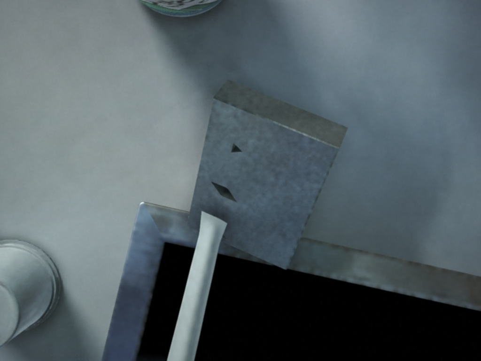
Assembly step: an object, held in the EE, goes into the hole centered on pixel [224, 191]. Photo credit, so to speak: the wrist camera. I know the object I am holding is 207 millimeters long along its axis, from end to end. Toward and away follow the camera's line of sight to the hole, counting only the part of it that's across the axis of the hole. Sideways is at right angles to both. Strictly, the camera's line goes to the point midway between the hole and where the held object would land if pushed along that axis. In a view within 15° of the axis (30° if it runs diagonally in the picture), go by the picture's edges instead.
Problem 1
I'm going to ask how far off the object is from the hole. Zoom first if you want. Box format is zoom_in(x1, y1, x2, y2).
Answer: zoom_in(140, 140, 300, 300)
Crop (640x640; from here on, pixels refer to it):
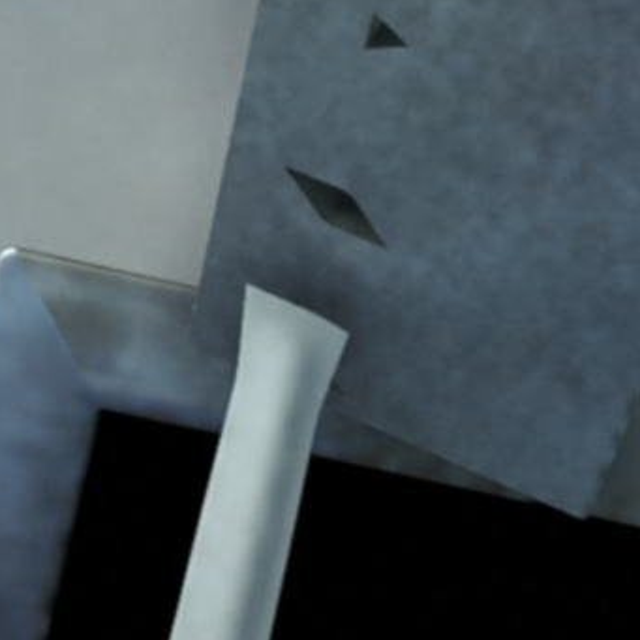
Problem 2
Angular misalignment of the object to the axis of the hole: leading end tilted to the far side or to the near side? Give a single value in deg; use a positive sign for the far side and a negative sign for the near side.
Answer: -1
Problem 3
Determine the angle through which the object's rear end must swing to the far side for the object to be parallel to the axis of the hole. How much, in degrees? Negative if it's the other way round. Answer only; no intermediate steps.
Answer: -1
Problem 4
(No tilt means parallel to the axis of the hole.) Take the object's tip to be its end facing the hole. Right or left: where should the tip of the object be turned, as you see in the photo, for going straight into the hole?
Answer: right
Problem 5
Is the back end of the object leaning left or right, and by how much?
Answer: Right, 14°
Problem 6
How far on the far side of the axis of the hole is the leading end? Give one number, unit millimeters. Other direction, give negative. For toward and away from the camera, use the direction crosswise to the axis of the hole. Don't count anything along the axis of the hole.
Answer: 9.4
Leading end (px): (299, 307)
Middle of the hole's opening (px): (336, 207)
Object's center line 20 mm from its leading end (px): (265, 453)
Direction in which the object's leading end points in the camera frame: [0.14, -0.71, 0.69]
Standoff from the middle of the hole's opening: 7.0 mm
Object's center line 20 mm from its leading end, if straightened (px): (224, 432)
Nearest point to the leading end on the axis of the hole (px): (312, 247)
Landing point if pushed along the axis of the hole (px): (323, 267)
